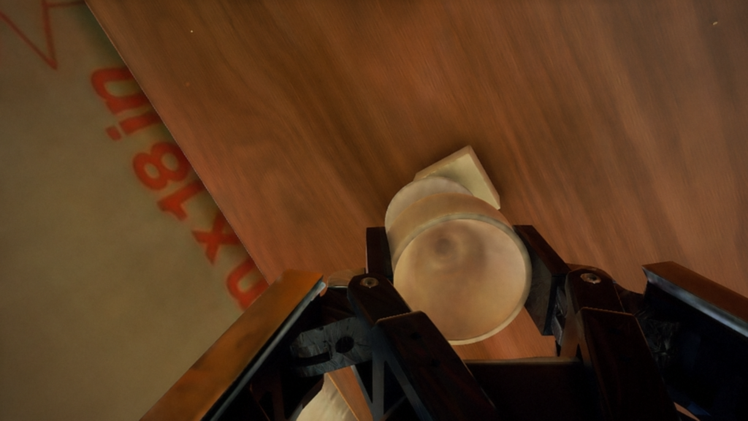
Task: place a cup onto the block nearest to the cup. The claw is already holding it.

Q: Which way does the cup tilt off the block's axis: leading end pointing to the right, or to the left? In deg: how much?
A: left, 13°
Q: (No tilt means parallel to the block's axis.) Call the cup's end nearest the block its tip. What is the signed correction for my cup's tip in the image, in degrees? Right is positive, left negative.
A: 13°
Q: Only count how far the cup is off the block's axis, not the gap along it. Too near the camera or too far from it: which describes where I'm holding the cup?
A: Too far from it.
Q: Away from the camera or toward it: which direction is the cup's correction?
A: Toward the camera.
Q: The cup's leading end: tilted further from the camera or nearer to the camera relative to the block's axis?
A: further
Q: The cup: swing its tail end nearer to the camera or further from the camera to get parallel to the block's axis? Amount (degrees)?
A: further, 7°
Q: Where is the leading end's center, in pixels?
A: (432,222)
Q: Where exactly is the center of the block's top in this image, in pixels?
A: (455,196)
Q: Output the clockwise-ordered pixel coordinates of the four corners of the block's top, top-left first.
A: (410,183), (469,152), (501,208), (442,236)
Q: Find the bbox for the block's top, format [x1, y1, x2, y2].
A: [410, 152, 501, 236]
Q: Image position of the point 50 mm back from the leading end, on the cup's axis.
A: (455,272)
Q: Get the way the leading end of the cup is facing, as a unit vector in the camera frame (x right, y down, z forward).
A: [-0.03, -0.31, 0.95]
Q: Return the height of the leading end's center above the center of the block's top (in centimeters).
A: 1.03 cm
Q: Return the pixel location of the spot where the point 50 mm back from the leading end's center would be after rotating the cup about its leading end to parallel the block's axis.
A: (419,282)
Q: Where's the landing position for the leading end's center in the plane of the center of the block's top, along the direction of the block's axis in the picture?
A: (434,212)
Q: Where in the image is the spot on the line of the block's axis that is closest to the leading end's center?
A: (454,204)
